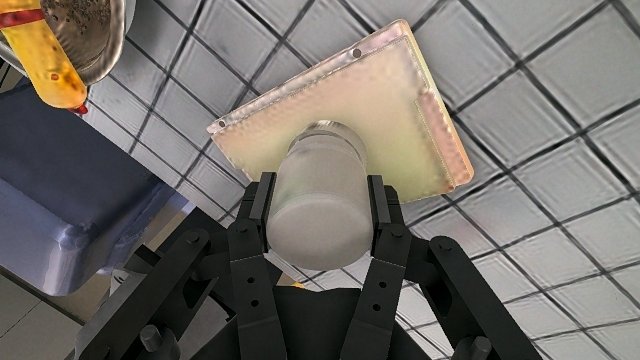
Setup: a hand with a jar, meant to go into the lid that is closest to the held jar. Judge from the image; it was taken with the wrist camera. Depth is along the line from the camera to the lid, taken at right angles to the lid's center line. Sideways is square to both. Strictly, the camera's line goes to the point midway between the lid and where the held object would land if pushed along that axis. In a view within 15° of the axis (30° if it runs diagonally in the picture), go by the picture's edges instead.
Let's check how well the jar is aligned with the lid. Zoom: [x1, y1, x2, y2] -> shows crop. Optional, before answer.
[220, 130, 400, 310]
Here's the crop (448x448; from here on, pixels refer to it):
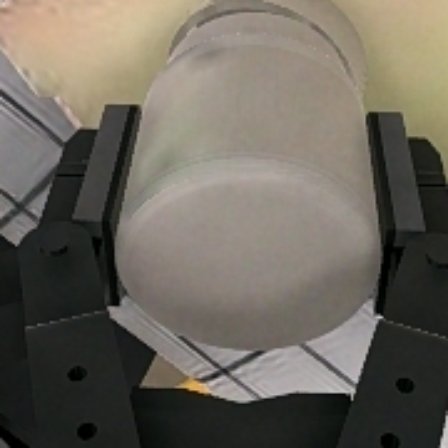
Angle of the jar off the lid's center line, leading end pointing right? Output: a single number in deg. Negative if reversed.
-15.2
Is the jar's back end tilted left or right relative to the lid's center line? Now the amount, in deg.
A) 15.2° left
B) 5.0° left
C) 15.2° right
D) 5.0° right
C
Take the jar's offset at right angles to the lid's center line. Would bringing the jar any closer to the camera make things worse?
Yes
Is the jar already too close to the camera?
Yes
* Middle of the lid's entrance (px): (259, 89)
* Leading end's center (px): (255, 92)
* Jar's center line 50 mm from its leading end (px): (247, 255)
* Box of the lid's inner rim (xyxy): [175, 8, 347, 161]
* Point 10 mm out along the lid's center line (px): (246, 112)
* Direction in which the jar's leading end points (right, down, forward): [0.03, -0.61, 0.79]
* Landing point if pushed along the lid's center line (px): (265, 75)
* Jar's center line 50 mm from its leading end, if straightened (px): (170, 243)
